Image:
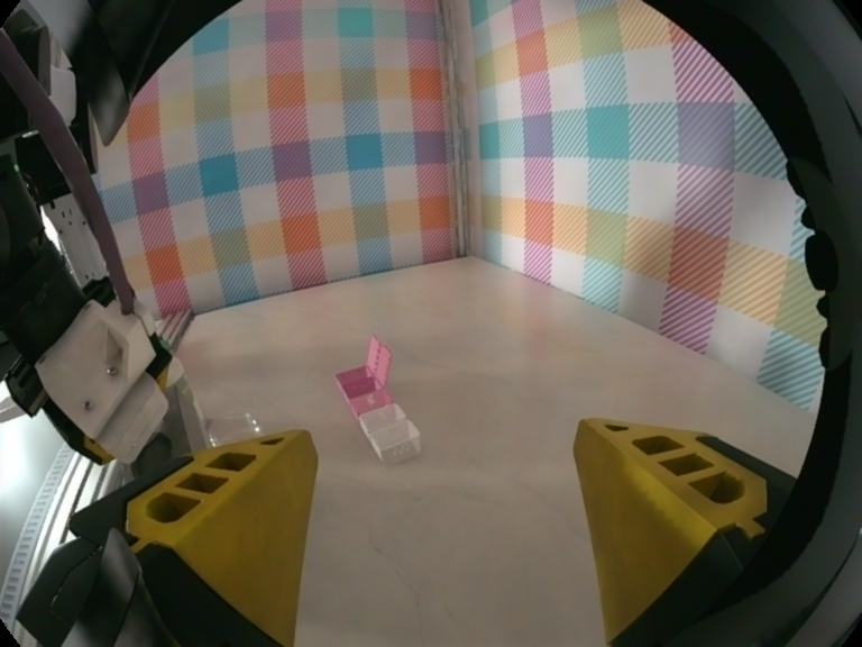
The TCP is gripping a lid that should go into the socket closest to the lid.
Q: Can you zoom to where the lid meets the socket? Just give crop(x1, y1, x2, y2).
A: crop(60, 380, 230, 550)
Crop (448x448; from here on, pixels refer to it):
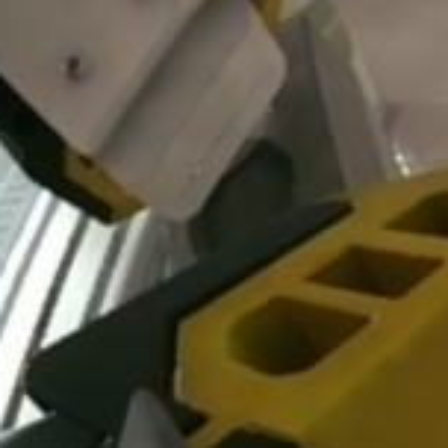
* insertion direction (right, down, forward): [0.11, 0.71, 0.70]
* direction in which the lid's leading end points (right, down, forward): [0.09, 0.73, 0.68]
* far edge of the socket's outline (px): (204, 173)
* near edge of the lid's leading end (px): (254, 146)
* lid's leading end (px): (223, 122)
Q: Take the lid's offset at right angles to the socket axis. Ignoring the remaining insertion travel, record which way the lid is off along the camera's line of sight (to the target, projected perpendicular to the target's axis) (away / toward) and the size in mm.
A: Away, 23.6 mm
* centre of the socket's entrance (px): (238, 202)
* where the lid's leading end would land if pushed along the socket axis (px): (229, 127)
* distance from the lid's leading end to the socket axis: 28.4 mm
